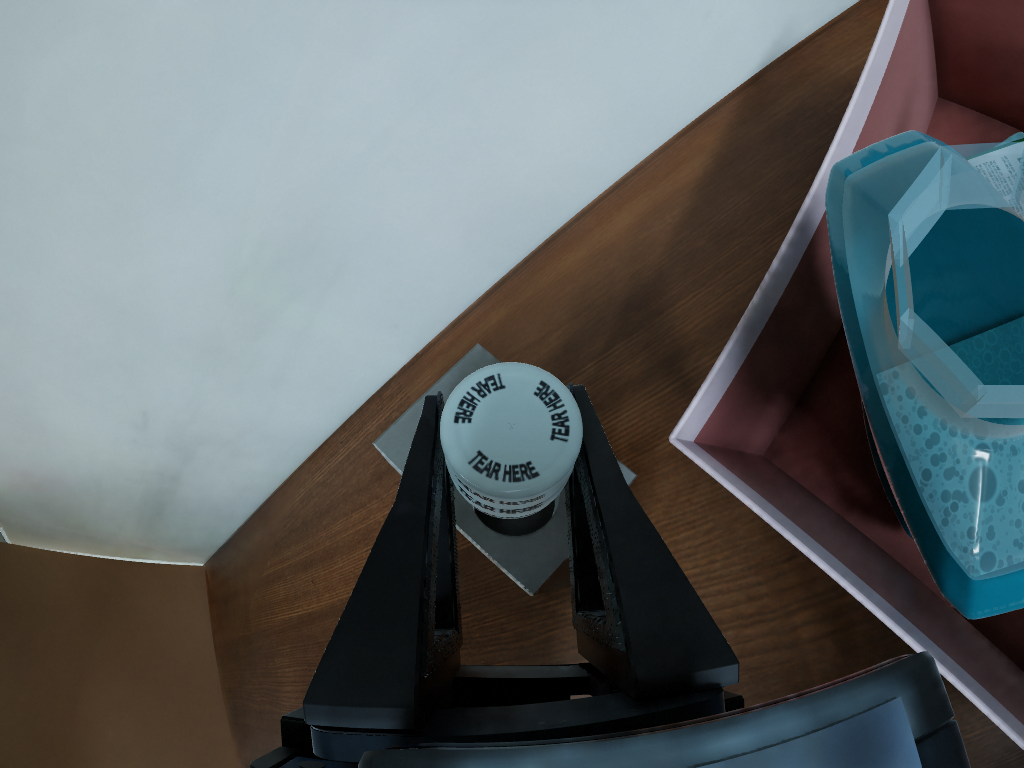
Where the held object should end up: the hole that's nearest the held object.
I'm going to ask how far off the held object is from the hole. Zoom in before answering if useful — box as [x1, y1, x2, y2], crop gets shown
[390, 370, 600, 580]
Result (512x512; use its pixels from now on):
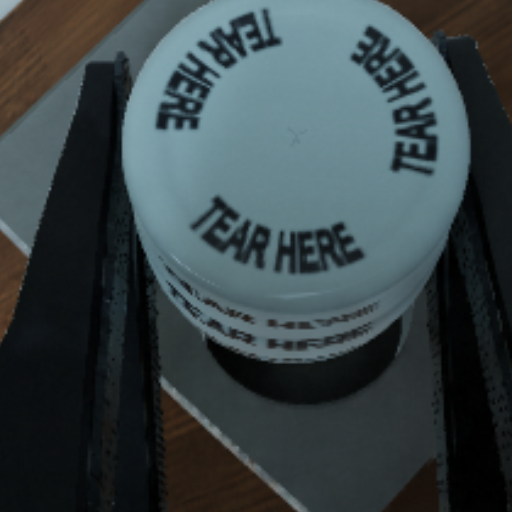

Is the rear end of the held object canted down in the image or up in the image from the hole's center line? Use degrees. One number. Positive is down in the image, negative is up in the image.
1

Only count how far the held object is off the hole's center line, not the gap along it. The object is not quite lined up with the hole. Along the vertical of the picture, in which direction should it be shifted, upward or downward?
Upward

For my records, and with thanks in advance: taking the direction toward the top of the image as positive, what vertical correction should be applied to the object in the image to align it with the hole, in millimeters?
+2.7 mm
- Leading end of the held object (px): [291, 225]
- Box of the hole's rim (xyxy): [195, 192, 413, 404]
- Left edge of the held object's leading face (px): [151, 223]
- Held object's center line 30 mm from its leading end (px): [296, 143]
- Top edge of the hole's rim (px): [304, 192]
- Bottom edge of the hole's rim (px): [304, 404]
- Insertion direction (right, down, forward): [-0.01, 0.41, 0.91]

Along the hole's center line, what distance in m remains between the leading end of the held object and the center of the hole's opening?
Can't tell exactly when looking along the axis: roughly 0.0450 to 0.0650 m. A look from the side would help.
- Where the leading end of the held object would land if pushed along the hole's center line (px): [290, 313]
